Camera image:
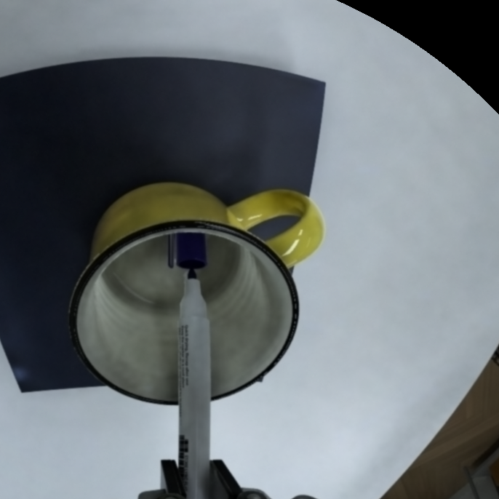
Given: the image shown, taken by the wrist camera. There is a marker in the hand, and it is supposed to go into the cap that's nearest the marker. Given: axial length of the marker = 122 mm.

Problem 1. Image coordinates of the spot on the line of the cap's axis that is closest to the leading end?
[192, 269]
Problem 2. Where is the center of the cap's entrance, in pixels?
[191, 264]
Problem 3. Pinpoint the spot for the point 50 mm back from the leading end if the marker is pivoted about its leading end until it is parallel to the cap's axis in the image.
[193, 366]
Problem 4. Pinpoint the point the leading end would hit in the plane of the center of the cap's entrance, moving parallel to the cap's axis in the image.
[191, 263]
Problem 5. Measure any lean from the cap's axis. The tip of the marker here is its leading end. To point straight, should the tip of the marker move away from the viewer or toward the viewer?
toward
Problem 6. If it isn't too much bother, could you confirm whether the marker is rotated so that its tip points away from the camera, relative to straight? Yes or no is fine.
Yes
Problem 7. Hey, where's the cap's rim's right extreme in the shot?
[205, 264]
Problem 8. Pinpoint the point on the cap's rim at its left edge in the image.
[178, 264]
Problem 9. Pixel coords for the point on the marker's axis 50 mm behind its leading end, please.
[194, 365]
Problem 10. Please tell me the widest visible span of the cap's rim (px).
27 px
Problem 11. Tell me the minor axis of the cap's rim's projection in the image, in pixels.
9 px
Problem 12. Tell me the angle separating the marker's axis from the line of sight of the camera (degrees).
63°
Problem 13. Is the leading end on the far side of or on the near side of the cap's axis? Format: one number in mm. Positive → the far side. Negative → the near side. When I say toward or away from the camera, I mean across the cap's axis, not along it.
-1.9
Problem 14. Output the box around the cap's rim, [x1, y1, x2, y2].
[178, 259, 205, 269]
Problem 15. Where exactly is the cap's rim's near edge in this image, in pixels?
[191, 259]
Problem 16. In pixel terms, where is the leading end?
[191, 268]
